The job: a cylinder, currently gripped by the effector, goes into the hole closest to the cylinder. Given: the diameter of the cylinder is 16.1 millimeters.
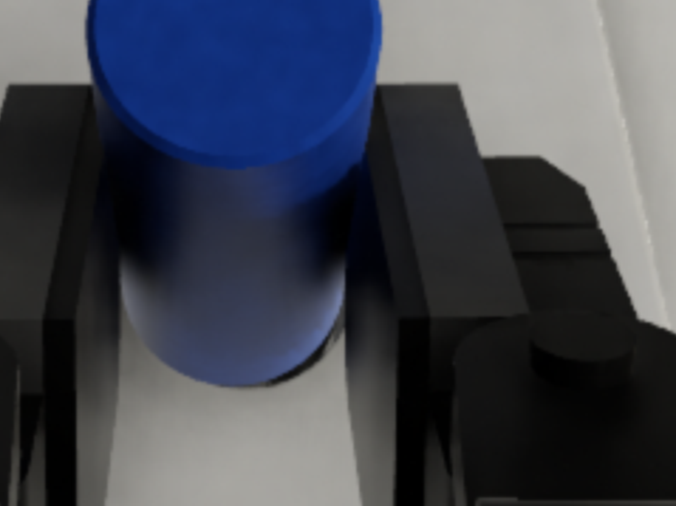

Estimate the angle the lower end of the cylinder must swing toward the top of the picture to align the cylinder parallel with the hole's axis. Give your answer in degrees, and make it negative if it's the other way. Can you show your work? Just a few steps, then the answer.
Lower end at [233, 276]
30 mm back along its center line: [233, 140]
If it were straight, that would be at [290, 184]
The difference has a component of 43.8 px toward the top of the picture
At about 16.09 px/mm, that's 43.8 / 16.09 = 2.7 mm
Its rear end leans asin(2.7 / 30) = 5° that way, so its lower end points toward the bottom of the picture
Answer: 5
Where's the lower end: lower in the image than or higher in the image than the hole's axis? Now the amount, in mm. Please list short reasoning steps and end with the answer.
Lower end at [233, 276], hole at [243, 274]
Gap along the axis ≈ 10.6 mm
Pushed straight in, it lands at [217, 302]
Its miss has a component of 29.3 px toward the bottom of the picture
Scale that way ≈ 13.07 px/mm
Offset = 29.3 / 13.07 = 2.2 mm
Answer: 2.2 mm lower
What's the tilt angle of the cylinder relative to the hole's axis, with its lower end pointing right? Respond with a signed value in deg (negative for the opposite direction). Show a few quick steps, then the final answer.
Lower end at [233, 276]
30 mm back along its center line: [233, 140]
If it were straight, that would be at [290, 184]
The difference has a component of 56.5 px left
At about 16.28 px/mm, that's 56.5 / 16.28 = 3.5 mm
Its rear end leans asin(3.5 / 30) = 7° that way, so its lower end points right
Answer: 7
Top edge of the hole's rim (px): [245, 163]
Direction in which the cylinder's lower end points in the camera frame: [-0.04, 0.44, 0.90]
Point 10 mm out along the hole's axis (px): [260, 248]
